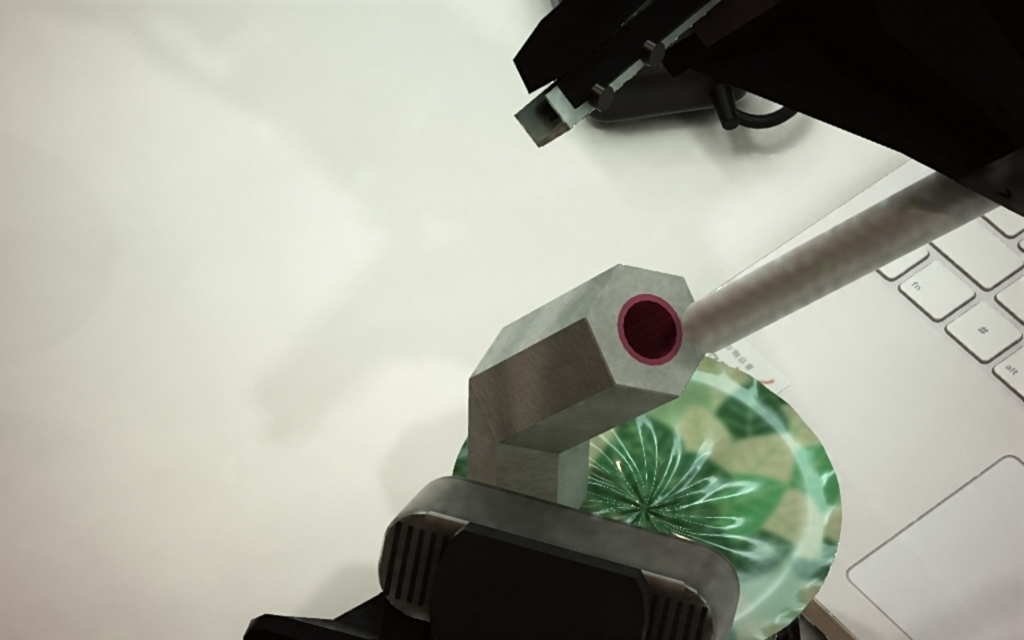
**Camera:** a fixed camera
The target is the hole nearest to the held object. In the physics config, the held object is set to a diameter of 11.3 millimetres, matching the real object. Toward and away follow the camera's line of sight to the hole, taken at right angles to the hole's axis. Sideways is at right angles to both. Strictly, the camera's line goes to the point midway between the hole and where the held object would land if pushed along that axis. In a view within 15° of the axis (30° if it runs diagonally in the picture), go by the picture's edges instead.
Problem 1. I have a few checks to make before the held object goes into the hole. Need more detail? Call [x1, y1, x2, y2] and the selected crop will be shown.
[620, 220, 890, 490]
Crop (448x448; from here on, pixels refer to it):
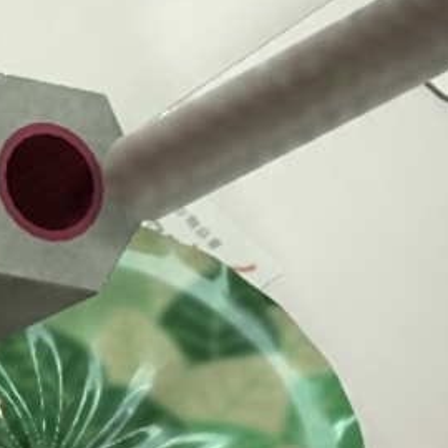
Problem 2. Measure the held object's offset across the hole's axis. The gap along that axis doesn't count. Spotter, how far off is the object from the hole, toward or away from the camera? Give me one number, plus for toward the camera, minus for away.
-1 mm
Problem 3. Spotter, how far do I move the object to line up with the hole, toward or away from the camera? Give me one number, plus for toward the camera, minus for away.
+1 mm
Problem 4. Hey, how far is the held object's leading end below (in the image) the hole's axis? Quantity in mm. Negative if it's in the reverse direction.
5
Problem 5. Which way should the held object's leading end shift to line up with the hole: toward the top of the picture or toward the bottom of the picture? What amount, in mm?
5 mm up
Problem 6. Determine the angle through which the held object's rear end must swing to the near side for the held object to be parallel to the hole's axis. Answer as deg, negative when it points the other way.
1
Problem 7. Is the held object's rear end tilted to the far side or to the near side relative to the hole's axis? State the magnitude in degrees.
1 degree to the far side
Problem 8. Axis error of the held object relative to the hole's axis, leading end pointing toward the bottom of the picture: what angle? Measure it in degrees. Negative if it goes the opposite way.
1
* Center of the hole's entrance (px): (49, 182)
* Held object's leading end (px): (141, 177)
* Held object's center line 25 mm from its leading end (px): (243, 123)
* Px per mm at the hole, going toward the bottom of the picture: 7.8
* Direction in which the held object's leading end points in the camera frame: [-0.45, 0.27, 0.85]
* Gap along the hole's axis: 18 mm
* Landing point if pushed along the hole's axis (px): (73, 211)
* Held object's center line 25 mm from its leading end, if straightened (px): (241, 128)
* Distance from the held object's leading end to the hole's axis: 5 mm
